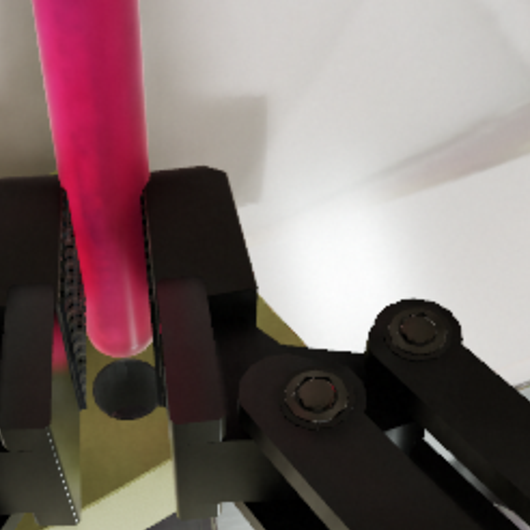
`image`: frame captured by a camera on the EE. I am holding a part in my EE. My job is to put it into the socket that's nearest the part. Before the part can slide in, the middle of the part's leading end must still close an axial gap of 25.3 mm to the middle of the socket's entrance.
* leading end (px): (122, 335)
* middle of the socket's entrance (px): (128, 388)
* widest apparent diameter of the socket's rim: 66 px
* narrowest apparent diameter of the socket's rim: 57 px
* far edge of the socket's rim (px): (124, 360)
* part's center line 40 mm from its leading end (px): (94, 87)
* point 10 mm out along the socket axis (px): (124, 361)
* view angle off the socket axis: 24°
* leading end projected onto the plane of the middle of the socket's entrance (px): (132, 411)
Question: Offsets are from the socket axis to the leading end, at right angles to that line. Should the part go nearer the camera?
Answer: No
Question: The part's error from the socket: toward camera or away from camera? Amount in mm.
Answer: Toward camera, 3.9 mm.
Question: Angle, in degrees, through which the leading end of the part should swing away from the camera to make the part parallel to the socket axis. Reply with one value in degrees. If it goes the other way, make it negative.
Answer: 5
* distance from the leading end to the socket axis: 3.9 mm
